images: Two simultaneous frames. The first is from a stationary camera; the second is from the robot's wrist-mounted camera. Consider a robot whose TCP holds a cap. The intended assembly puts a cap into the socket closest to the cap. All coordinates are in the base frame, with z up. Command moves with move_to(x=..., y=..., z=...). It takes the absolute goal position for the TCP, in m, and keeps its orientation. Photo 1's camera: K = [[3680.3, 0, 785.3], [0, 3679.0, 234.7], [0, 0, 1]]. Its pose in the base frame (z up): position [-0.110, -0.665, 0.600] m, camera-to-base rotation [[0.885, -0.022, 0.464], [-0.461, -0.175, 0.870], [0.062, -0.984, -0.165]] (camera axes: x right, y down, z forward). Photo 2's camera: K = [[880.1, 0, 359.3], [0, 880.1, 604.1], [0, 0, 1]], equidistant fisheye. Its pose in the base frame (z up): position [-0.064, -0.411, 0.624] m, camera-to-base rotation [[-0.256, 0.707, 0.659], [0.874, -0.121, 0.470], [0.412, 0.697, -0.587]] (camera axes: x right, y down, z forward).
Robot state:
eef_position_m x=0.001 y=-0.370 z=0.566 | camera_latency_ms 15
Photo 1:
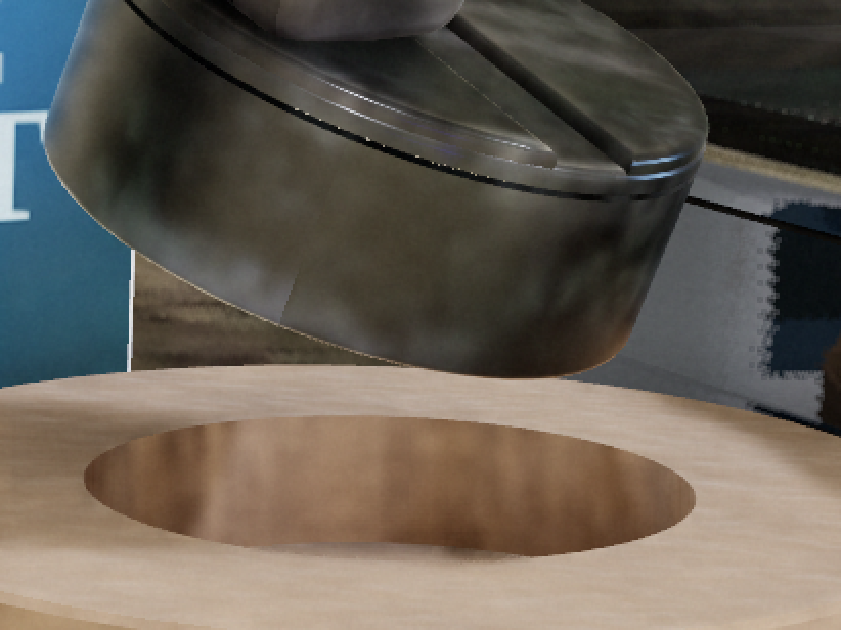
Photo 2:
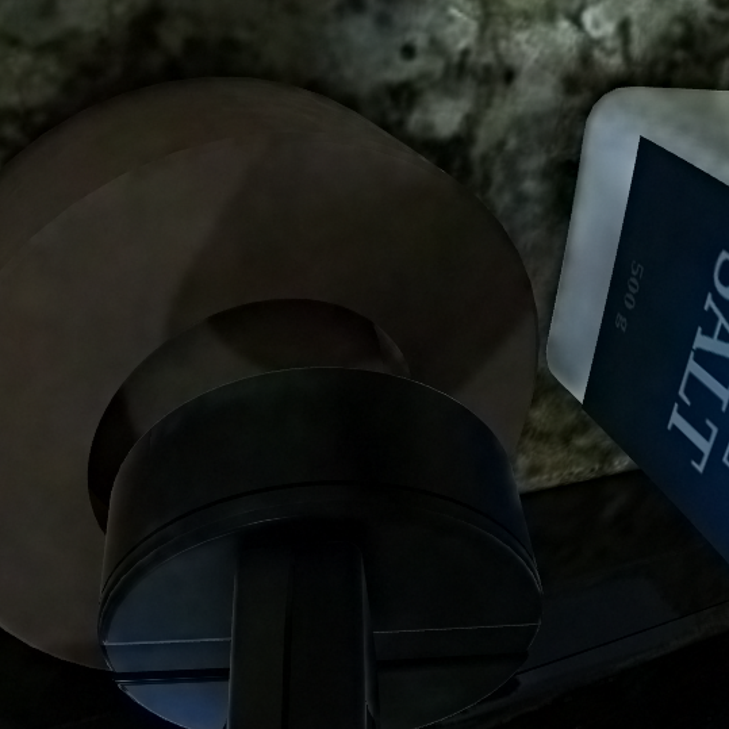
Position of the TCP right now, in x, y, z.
x=0.001 y=-0.370 z=0.566

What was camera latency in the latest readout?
15 ms

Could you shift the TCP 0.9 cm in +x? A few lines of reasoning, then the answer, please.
Now at x=0.001 y=-0.370 z=0.566
Move by x=0.009 y=0.000 z=0.000
x: 0.001 + 0.009 = 0.010
y: -0.370 + 0.000 = -0.370
z: 0.566 + 0.000 = 0.566
Answer: move_to(x=0.010, y=-0.370, z=0.566)
